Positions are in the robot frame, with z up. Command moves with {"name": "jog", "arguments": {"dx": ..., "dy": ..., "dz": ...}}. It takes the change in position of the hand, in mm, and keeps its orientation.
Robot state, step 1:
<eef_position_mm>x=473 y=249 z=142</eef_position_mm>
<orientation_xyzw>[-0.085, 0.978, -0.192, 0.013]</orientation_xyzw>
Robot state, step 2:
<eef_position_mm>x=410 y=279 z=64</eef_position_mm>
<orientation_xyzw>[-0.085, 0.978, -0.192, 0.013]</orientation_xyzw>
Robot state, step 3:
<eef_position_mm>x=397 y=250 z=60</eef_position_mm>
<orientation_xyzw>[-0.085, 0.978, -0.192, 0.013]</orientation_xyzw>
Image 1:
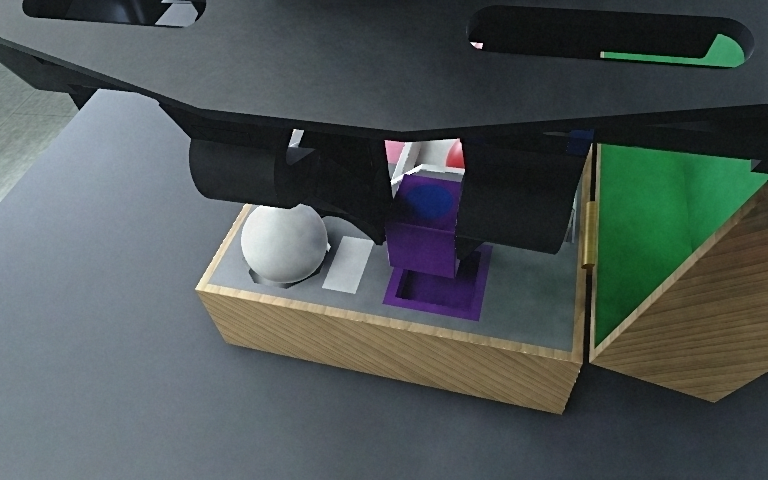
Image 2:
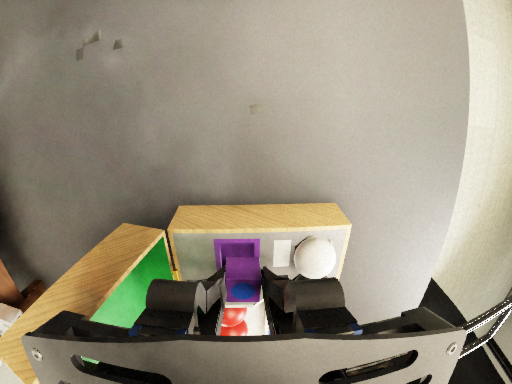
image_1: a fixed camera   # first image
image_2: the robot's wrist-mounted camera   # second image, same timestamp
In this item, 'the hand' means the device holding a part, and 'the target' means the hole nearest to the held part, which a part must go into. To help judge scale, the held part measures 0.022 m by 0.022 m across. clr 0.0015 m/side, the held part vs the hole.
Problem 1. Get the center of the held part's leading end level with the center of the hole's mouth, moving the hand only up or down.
{"name": "jog", "arguments": {"dx": 0, "dy": 0, "dz": -10}}

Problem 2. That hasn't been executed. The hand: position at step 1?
x=473 y=249 z=142

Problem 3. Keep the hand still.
{"name": "jog", "arguments": {"dx": 0, "dy": 0, "dz": 0}}
